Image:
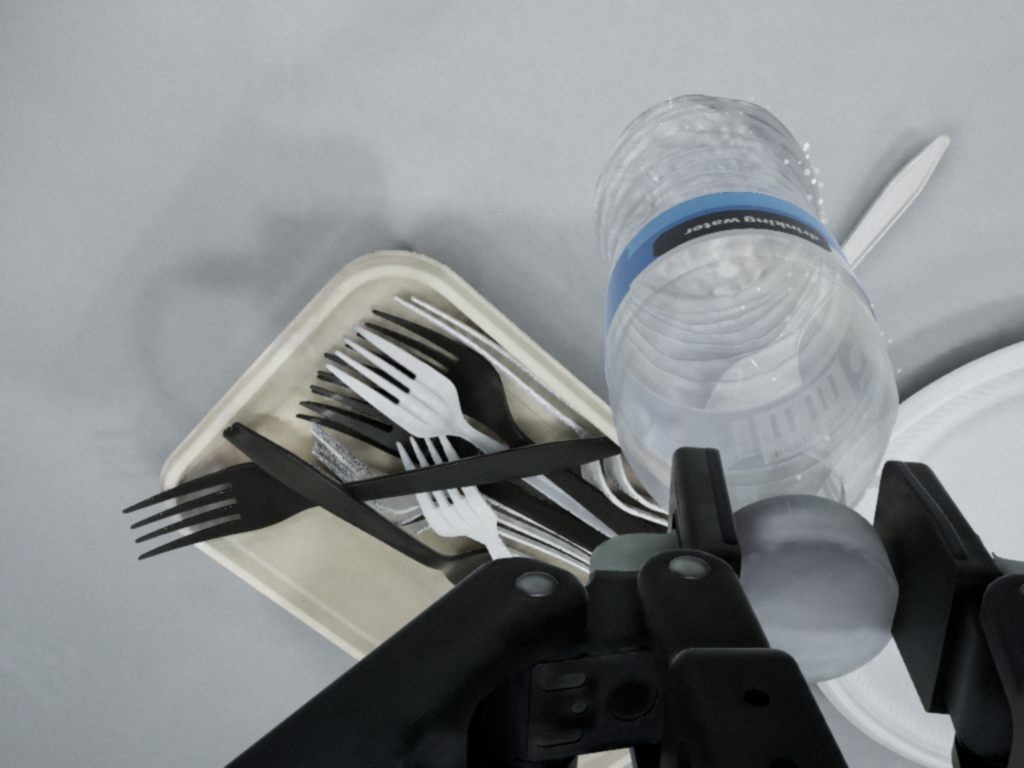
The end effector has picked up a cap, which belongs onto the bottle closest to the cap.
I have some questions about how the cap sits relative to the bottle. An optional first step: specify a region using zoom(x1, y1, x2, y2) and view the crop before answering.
zoom(630, 340, 1000, 710)
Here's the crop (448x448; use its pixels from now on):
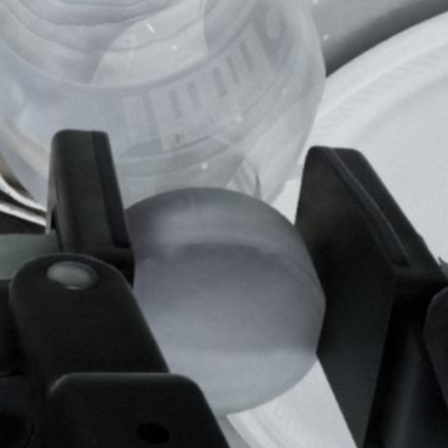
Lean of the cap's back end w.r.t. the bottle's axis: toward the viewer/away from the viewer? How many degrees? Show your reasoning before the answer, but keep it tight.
If it were straight, the cap would be seen about 40° from end-on
It's seen about 40° from end-on
Its back end leans 40 - 40 = 0°
Final answer: 0°
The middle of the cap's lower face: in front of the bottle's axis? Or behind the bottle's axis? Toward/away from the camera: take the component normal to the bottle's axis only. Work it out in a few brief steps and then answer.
Leading end at x=193, y=273, bottle at x=184, y=238
Gap along the axis ≈ 14.0 mm
Pushed straight on, it lands at x=178, y=210
Its miss has a component of 28.8 px toward the viewer
Scale that way ≈ 5.56 px/mm
Offset = 28.8 / 5.56 = 5.2 mm
Final answer: In front
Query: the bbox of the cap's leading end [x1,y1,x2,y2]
[81, 183, 308, 356]
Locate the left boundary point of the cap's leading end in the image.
x=84, y=294
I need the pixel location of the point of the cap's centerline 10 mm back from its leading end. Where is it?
x=205, y=324
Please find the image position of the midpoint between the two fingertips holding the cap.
x=195, y=203
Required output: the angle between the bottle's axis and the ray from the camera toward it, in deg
38
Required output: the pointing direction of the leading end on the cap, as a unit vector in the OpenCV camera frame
[0.08, -0.49, 0.87]
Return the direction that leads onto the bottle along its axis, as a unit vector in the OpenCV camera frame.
[0.08, -0.49, 0.87]
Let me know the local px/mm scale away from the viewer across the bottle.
5.5
